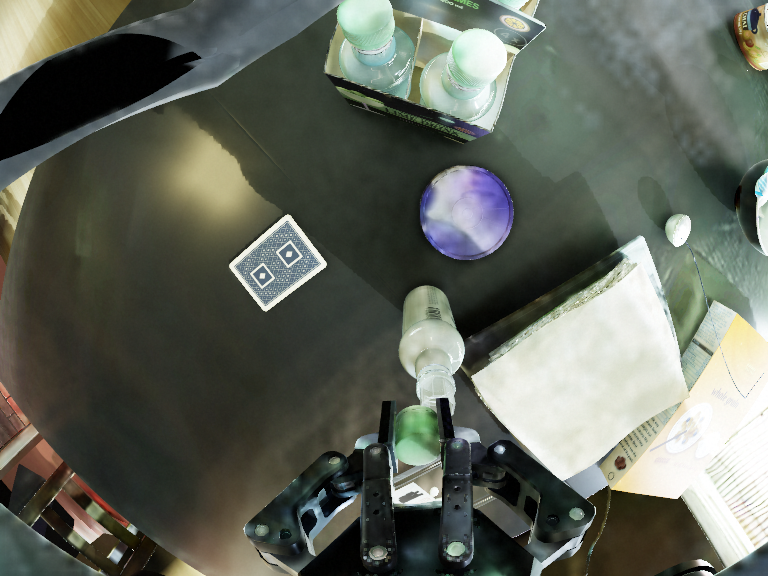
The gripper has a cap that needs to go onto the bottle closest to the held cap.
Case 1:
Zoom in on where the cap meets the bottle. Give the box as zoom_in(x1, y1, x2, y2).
zoom_in(350, 360, 470, 480)
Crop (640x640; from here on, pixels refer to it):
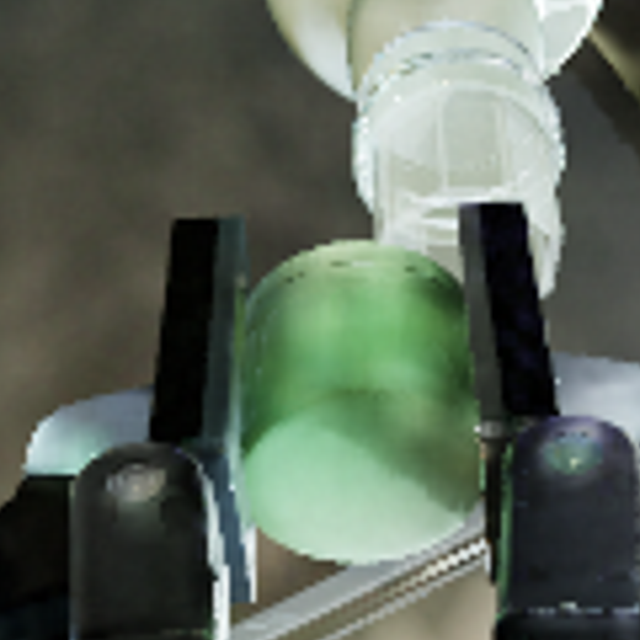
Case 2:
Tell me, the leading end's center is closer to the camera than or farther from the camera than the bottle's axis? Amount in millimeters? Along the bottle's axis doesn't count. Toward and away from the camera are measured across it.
Farther, 2.9 mm
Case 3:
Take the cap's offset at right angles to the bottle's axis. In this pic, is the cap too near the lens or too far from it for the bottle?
Too far
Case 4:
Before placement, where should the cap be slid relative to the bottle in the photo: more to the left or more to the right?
It should be slid more to the right.
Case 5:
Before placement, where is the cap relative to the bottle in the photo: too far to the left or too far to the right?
It's too far to the left.
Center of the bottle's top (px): (468, 259)
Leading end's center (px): (358, 331)
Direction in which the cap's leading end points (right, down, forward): [0.06, -0.33, 0.94]
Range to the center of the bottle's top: 20.8 cm
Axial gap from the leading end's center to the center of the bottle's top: 7.3 mm
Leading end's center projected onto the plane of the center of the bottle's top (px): (357, 288)
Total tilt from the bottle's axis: 0°
